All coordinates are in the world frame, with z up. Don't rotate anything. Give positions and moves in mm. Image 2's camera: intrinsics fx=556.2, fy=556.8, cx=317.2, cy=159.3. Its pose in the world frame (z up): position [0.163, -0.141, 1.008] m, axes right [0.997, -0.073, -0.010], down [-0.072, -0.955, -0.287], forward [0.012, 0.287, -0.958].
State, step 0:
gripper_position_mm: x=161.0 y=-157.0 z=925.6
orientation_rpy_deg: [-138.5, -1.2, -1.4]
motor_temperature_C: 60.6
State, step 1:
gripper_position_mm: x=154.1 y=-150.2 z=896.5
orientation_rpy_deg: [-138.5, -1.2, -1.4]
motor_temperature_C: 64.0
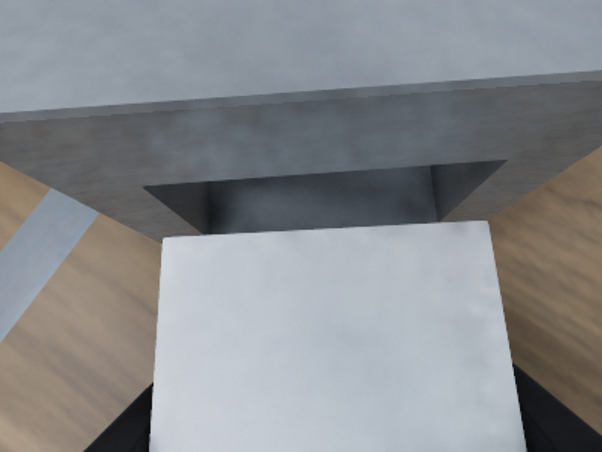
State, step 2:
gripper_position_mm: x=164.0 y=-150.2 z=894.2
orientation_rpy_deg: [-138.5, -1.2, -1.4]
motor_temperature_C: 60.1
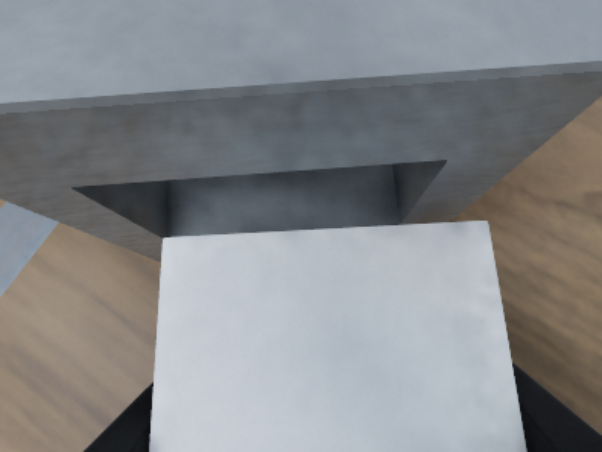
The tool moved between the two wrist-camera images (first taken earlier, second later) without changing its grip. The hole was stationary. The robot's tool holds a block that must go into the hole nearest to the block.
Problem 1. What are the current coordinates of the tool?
x=164.0 y=-150.2 z=894.2
